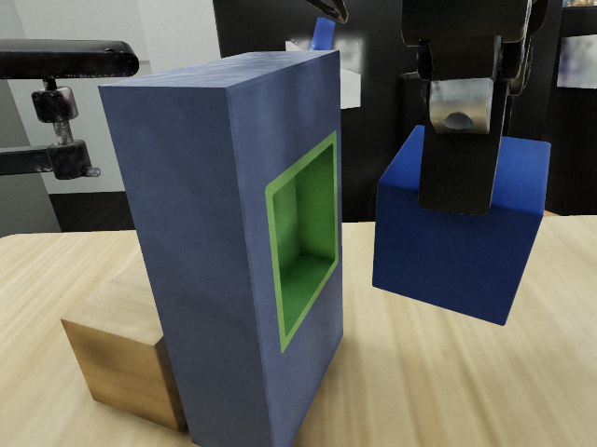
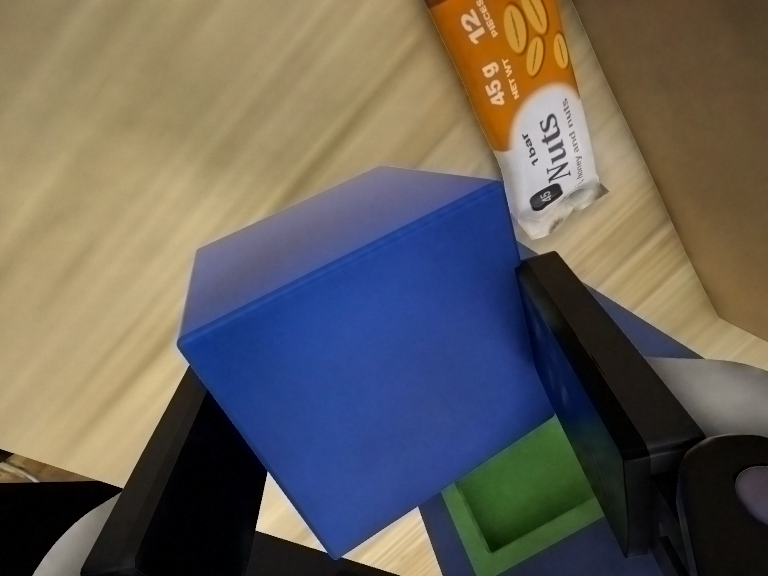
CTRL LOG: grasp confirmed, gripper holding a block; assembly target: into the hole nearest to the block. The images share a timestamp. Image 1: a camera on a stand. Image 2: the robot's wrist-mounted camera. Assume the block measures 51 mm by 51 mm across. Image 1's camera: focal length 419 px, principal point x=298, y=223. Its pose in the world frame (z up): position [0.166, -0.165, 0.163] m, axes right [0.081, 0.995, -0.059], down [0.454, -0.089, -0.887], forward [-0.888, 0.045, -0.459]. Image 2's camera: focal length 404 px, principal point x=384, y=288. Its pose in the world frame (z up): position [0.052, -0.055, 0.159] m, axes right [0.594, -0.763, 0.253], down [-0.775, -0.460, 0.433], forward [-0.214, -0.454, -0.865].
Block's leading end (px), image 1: x=394, y=204
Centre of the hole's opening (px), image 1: x=310, y=234
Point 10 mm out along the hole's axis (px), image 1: x=335, y=238
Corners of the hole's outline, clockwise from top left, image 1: x=272, y=195, x=333, y=142, x=335, y=259, x=285, y=338
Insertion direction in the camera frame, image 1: [-0.92, -0.13, 0.37]
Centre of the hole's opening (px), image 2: x=528, y=407
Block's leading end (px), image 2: x=400, y=409
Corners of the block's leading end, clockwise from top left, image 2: x=289, y=404, x=438, y=320, x=558, y=416, x=334, y=565
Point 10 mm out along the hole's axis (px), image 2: x=520, y=384
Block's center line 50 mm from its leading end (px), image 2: x=316, y=226
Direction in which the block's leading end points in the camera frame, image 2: [0.34, 0.83, 0.44]
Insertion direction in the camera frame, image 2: [0.40, 0.77, 0.50]
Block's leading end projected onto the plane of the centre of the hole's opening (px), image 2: x=435, y=465
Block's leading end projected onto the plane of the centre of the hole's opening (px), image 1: x=336, y=197
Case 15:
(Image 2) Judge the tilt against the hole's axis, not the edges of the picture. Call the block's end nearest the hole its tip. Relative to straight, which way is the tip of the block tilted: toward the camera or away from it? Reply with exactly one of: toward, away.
toward
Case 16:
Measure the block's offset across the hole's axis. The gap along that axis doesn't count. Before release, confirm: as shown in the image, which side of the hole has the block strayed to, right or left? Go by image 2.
Left
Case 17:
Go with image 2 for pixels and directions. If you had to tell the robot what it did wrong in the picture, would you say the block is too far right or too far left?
I'd say it's too far left.
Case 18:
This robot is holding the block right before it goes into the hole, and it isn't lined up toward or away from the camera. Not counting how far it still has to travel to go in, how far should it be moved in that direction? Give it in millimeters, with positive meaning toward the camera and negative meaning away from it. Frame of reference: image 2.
-5.0 mm
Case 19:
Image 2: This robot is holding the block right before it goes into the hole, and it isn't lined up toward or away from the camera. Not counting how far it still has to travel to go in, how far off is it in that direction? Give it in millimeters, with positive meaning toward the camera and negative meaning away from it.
+5.0 mm
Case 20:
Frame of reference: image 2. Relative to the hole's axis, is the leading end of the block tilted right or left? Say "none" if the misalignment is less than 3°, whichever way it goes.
Left
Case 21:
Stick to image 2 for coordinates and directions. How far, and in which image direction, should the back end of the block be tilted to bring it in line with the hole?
4° to the left
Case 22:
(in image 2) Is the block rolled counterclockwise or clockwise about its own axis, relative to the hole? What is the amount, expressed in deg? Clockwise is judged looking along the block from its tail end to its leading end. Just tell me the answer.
Counterclockwise, 9°
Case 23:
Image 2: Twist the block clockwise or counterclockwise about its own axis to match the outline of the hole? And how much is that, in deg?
Clockwise, 9°
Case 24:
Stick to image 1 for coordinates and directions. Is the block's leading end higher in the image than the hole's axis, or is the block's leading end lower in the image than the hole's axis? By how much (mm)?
Higher, 16.3 mm
